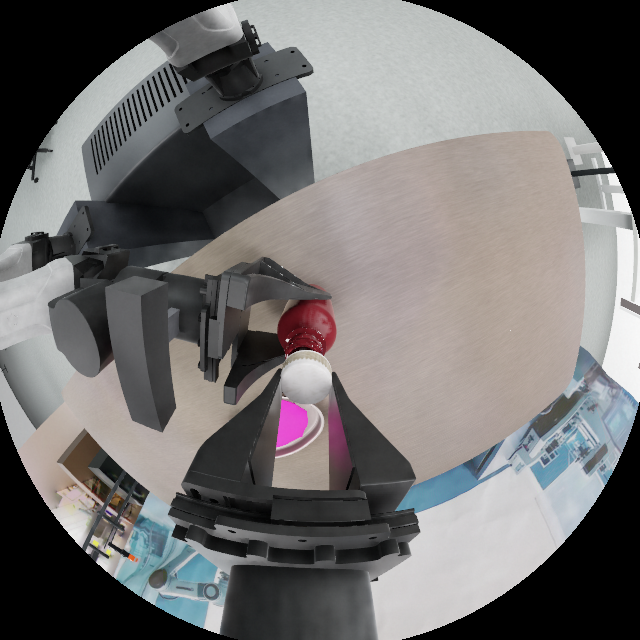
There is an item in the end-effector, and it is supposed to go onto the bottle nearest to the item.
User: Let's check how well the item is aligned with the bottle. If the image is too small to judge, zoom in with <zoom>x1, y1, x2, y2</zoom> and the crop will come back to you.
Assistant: <zoom>270, 320, 370, 420</zoom>
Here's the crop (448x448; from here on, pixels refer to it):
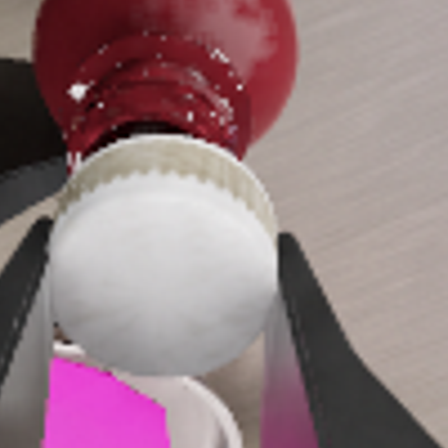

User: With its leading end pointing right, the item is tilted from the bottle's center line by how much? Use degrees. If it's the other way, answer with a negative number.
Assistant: 0

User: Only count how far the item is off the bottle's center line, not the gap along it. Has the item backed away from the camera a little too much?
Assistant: No

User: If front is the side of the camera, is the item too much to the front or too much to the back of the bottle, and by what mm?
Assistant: Too much to the front, 4 mm.

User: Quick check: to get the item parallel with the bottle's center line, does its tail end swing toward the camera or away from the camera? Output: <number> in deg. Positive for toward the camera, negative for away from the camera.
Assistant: -1
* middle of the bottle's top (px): (148, 180)
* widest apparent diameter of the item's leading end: 220 px
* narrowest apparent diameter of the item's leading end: 184 px
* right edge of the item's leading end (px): (274, 242)
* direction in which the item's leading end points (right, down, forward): [0.00, -0.33, 0.94]
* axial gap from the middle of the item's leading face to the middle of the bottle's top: 20 mm
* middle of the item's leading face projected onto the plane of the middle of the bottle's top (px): (171, 158)
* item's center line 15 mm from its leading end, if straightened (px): (159, 297)
